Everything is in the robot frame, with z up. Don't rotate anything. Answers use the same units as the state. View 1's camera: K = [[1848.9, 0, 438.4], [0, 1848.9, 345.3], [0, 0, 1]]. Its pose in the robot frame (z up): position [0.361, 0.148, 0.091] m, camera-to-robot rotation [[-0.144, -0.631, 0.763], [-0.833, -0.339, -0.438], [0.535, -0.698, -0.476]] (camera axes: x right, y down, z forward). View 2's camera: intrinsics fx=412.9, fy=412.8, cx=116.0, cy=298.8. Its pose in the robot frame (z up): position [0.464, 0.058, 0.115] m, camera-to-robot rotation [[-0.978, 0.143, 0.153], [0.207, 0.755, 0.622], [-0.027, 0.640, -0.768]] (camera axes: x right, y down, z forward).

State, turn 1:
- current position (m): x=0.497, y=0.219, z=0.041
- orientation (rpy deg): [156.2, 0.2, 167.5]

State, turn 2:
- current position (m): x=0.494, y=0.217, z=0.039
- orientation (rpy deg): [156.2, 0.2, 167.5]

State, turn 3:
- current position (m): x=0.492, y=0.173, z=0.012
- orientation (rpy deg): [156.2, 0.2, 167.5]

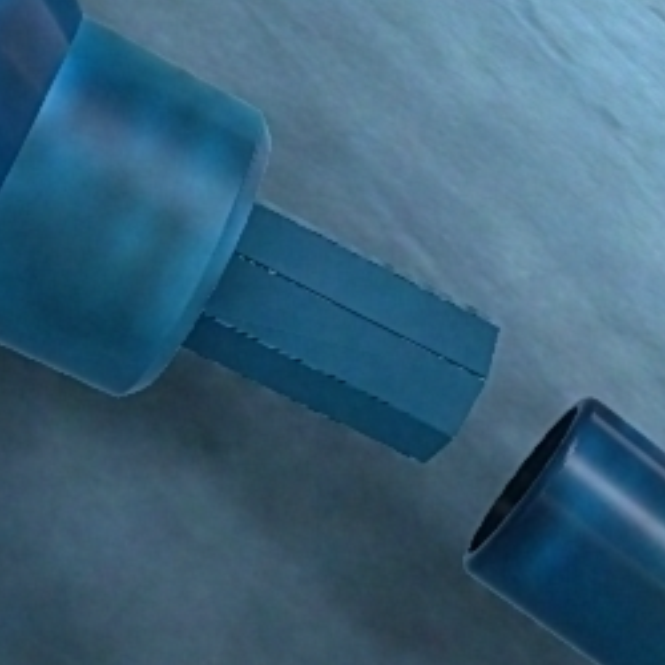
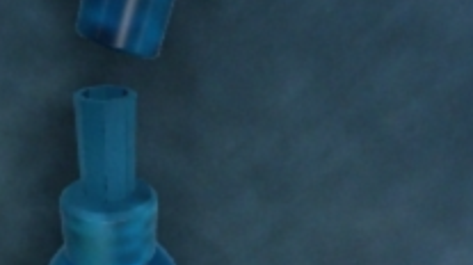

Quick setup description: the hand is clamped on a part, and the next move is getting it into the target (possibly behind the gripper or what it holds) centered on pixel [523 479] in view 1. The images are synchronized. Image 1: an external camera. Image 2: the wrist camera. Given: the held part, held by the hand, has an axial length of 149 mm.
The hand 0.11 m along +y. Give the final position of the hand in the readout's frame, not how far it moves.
x=0.492, y=0.283, z=0.012
